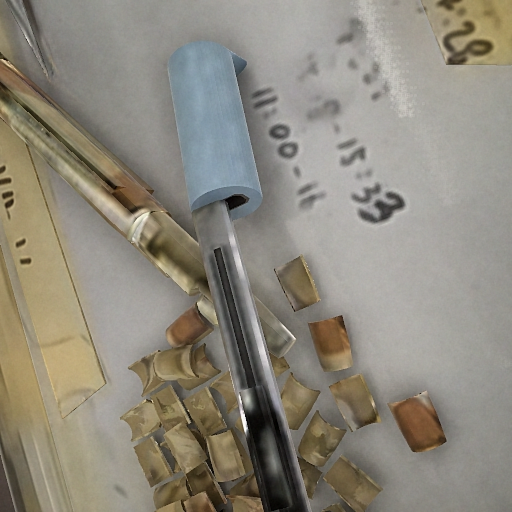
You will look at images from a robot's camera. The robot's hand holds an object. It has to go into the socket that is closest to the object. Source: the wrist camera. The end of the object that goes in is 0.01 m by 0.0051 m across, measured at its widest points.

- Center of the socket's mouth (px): (226,205)
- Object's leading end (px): (209,208)
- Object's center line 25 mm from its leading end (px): (231,292)
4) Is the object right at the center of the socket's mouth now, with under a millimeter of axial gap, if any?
Yes
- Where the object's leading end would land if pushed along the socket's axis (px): (209,205)
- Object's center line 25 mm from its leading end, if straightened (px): (224,293)
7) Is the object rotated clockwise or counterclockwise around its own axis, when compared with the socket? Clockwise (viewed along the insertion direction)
Clockwise
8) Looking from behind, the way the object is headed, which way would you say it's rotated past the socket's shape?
Clockwise.
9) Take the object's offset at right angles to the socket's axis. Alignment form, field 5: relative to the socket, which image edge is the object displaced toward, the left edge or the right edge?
Left edge
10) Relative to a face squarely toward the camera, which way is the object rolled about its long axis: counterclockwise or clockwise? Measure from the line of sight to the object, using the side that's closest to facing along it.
Counterclockwise
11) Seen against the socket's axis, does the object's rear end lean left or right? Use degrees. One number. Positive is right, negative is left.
4
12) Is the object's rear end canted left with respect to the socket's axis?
No
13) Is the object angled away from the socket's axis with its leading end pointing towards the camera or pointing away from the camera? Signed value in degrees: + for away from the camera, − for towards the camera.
-1
